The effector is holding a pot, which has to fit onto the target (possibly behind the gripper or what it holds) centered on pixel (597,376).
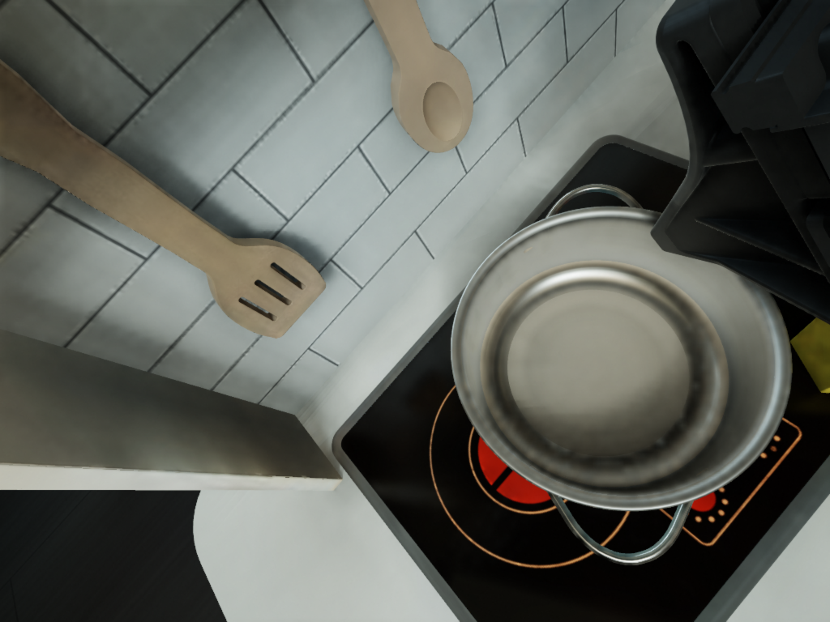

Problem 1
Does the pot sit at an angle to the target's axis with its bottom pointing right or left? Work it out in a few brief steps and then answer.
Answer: Bottom at (592, 368)
50 mm back along its center line: (601, 343)
If it were straight, that would be at (589, 334)
The difference has a component of 10.0 px right
At about 2.69 px/mm, that's 10.0 / 2.69 = 3.7 mm
Its back end leans asin(3.7 / 50) = 4° that way, so its bottom points left
=> left
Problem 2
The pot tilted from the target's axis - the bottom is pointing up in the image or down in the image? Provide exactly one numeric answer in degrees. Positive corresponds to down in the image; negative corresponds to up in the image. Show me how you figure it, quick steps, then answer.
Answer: Bottom at (592, 368)
50 mm back along its center line: (601, 343)
If it were straight, that would be at (589, 334)
The difference has a component of 9.4 px down in the image
At about 2.38 px/mm, that's 9.4 / 2.38 = 3.9 mm
Its back end leans asin(3.9 / 50) = 4° that way, so its bottom points up in the image
=> -4
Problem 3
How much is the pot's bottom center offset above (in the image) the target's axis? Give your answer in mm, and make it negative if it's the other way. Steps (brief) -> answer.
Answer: Bottom at (592, 368), target at (597, 376)
Gap along the axis ≈ 17.3 mm
Pushed straight on, it lands at (593, 376)
Its miss has a component of 0.3 px down in the image
Scale that way ≈ 1.85 px/mm
Offset = 0.3 / 1.85 = 0.2 mm
=> -0.2
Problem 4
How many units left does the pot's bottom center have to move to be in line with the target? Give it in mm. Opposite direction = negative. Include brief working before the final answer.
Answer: Bottom at (592, 368), target at (597, 376)
Gap along the axis ≈ 17.3 mm
Pushed straight on, it lands at (593, 376)
Its miss has a component of 4.6 px left
Scale that way ≈ 2.01 px/mm
Offset = 4.6 / 2.01 = 2.3 mm
=> -2.3
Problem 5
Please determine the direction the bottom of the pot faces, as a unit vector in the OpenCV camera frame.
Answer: [0.30, 0.32, 0.90]
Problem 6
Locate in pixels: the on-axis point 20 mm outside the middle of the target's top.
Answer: (597, 365)
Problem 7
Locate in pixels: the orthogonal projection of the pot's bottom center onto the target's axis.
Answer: (597, 367)
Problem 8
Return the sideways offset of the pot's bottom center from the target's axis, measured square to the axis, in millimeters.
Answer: 2.3
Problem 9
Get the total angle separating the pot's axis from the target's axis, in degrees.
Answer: 6
